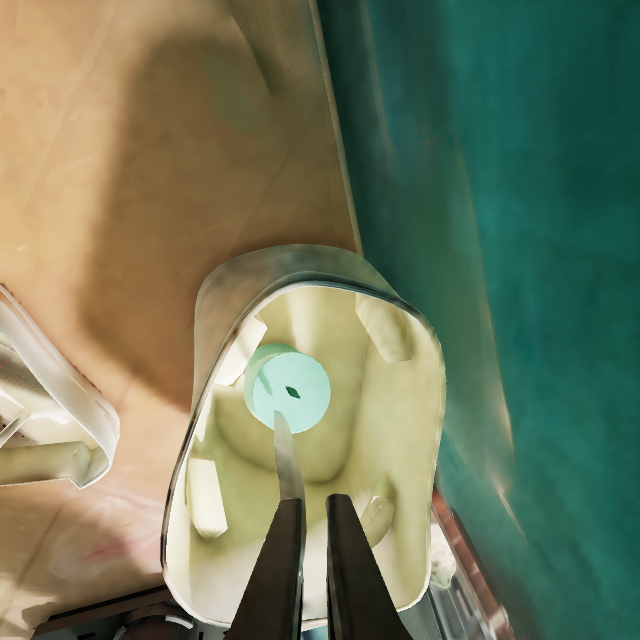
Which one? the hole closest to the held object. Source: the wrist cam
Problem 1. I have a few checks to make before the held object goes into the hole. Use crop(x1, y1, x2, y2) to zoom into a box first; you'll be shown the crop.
crop(230, 380, 330, 480)
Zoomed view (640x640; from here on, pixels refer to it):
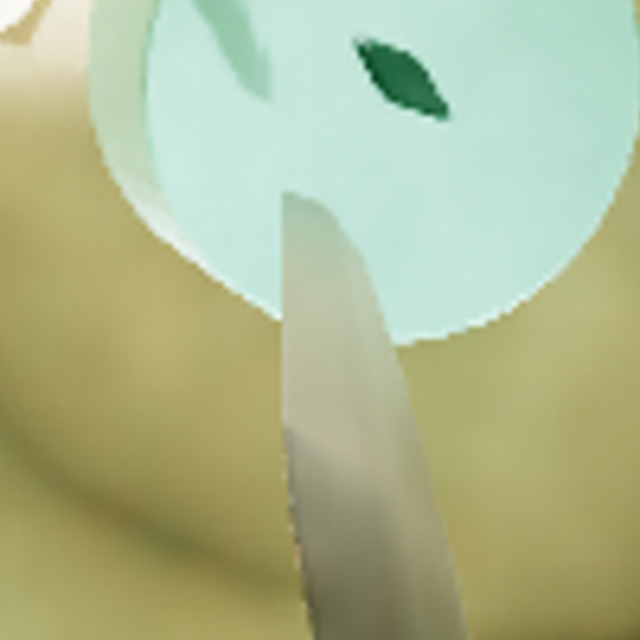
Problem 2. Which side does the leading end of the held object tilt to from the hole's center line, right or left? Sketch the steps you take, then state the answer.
Leading end at x=320, y=215
50 mm back along its center line: x=335, y=338
If it were straight, that would be at x=487, y=297
The difference has a component of 147.6 px left
At about 14.61 px/mm, that's 147.6 / 14.61 = 10.1 mm
Its tail end leans asin(10.1 / 50) = 12° that way, so its leading end points right
Answer: right
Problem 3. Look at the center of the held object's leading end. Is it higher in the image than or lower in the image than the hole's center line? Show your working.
Leading end at x=320, y=215, hole at x=401, y=78
Gap along the axis ≈ 6.3 mm
Pushed straight in, it lands at x=303, y=207
Its miss has a component of 126.3 px down in the image
Scale that way ≈ 11.62 px/mm
Offset = 126.3 / 11.62 = 10.9 mm
Answer: lower
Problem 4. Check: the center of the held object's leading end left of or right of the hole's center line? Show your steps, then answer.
Leading end at x=320, y=215, hole at x=401, y=78
Gap along the axis ≈ 6.3 mm
Pushed straight in, it lands at x=303, y=207
Its miss has a component of 96.1 px left
Scale that way ≈ 11.17 px/mm
Offset = 96.1 / 11.17 = 8.6 mm
Answer: left
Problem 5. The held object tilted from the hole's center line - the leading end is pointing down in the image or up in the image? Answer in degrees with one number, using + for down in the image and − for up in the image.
-3
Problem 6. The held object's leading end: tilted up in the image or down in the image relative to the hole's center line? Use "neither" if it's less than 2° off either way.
up
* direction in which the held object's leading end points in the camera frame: [-0.12, 0.06, 0.99]
